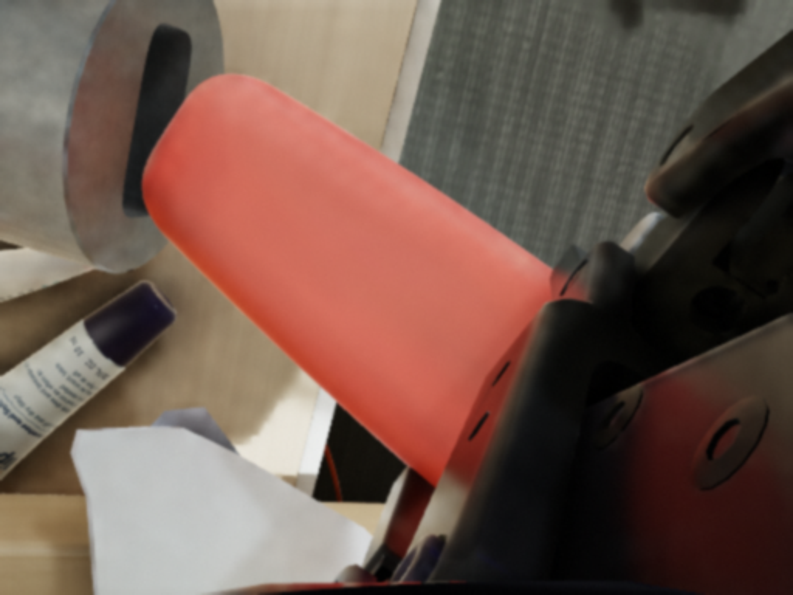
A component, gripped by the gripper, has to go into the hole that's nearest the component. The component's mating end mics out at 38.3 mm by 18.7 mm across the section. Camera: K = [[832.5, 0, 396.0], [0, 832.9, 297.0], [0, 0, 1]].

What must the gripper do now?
Swing the component's tail end 20° up in the image and 9° away from the camera, pivoting on its leading end. Twist it 7° counterclockwise, as seen from its tail end. Move the component 3.0 mm away from the camera. Then push it straight in.

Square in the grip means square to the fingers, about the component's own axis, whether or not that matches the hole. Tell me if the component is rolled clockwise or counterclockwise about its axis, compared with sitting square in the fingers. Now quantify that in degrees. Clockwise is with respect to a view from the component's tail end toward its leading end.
5° clockwise

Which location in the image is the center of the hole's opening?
(157, 124)

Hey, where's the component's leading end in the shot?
(179, 128)

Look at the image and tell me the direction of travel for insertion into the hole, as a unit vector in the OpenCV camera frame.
[-0.95, -0.27, 0.14]

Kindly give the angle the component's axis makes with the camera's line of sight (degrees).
58

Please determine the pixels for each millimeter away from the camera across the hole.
2.2

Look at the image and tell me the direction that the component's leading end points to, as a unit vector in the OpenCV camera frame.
[-0.76, -0.60, 0.23]

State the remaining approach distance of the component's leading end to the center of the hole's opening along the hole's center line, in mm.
6.1 mm

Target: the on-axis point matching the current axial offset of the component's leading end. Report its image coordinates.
(185, 131)

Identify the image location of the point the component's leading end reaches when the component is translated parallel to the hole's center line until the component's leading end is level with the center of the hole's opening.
(151, 120)
